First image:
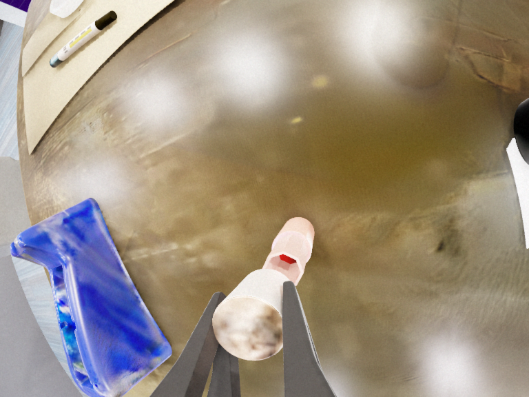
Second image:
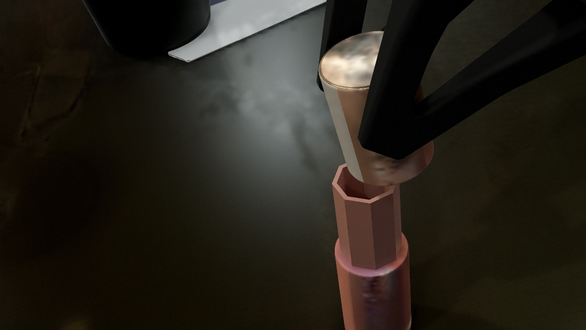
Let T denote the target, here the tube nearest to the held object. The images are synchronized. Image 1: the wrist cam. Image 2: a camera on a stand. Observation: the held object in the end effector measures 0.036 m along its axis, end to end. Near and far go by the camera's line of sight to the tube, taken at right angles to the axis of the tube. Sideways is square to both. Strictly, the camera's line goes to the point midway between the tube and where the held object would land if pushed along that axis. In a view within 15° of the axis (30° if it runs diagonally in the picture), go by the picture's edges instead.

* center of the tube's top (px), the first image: (282, 270)
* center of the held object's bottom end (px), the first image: (267, 294)
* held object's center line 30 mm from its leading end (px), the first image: (251, 323)
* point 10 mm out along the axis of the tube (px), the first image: (279, 279)
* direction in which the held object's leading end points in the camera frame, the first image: [0.19, 0.02, 0.98]
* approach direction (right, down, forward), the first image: [0.23, -0.12, 0.97]
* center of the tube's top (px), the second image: (365, 179)
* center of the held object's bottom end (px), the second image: (390, 155)
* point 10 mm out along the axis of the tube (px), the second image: (363, 155)
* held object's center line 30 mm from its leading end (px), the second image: (369, 75)
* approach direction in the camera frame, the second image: [0.12, 0.72, 0.68]
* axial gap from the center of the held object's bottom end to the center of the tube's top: 12.9 mm
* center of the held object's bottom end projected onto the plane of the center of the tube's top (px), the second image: (391, 186)
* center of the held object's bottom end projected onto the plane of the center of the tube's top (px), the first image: (272, 283)
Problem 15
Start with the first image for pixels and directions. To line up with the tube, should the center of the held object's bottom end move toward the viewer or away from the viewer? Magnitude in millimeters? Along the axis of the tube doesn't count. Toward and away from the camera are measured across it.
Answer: toward, 8.7 mm
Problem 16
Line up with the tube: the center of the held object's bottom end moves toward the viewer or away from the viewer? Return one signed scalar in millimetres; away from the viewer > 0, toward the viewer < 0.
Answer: -8.7
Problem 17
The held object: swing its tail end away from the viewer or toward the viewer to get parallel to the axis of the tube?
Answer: away
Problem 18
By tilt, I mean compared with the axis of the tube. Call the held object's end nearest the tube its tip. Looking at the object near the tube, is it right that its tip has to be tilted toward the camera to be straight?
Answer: Yes
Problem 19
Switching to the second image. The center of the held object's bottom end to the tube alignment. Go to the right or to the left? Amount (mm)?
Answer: left, 7.9 mm
